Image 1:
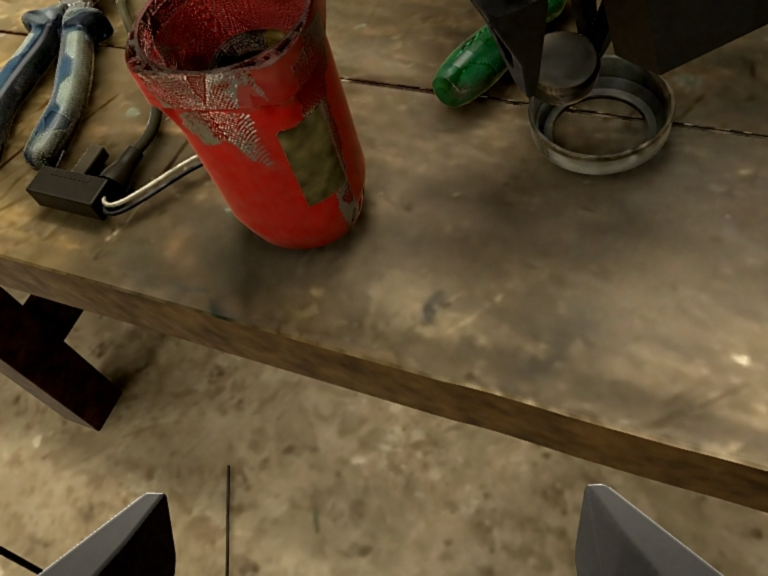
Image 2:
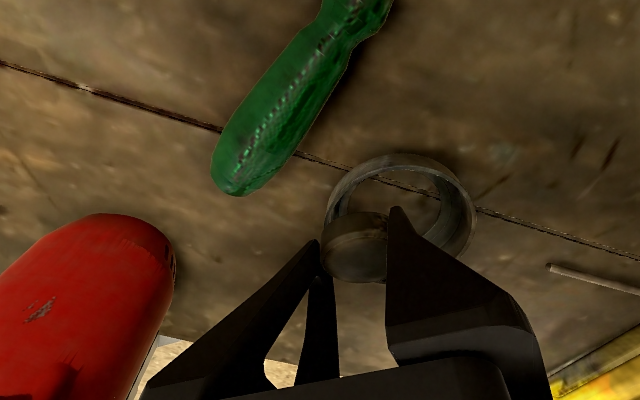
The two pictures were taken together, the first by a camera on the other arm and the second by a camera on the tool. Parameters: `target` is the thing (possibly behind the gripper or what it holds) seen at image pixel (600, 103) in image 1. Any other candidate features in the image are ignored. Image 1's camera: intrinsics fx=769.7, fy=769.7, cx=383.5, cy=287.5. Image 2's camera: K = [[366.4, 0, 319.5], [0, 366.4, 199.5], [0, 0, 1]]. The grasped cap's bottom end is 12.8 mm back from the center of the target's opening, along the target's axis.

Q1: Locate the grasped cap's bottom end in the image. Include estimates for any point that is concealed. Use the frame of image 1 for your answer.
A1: (560, 74)

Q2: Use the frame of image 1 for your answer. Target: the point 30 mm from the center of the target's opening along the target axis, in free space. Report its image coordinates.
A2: (602, 50)

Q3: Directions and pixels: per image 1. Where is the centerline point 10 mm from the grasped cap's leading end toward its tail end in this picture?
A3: (562, 61)

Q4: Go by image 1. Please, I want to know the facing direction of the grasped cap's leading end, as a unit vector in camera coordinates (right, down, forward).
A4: [0.15, 0.33, 0.93]

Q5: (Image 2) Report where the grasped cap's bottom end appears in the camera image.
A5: (361, 238)

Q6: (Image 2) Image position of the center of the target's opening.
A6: (398, 232)

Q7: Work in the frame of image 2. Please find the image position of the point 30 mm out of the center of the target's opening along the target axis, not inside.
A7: (410, 285)

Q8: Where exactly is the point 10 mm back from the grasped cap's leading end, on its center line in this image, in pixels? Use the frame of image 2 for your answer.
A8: (363, 260)

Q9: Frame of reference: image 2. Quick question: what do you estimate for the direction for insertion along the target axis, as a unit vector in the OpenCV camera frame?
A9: [0.05, -0.55, 0.83]

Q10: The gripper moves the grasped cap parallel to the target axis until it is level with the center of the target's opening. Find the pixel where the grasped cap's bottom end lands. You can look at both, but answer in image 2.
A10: (359, 218)

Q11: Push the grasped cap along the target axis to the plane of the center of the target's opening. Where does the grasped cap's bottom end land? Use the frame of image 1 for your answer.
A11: (561, 96)

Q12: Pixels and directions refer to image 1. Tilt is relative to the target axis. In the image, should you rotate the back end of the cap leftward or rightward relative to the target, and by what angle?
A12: Leftward, 4°

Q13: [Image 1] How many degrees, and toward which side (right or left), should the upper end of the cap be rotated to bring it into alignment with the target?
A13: 4° to the left

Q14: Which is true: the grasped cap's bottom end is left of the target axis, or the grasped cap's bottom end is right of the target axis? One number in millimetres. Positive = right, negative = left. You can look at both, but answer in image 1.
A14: -17.0

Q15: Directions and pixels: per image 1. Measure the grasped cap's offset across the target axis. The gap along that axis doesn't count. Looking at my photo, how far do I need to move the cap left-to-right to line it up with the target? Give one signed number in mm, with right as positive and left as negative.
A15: +17.0 mm

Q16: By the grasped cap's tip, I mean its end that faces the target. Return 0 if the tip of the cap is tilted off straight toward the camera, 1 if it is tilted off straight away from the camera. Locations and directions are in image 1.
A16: 1

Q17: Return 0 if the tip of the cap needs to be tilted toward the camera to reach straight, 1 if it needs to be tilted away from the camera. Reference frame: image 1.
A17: 0

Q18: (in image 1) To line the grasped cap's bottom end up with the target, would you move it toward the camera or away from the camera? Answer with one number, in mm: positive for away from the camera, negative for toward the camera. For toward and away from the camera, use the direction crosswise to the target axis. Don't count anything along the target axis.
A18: -5.4

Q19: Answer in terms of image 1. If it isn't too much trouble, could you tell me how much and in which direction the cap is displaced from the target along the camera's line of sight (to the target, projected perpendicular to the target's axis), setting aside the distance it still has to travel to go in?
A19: 5.4 mm away from the camera
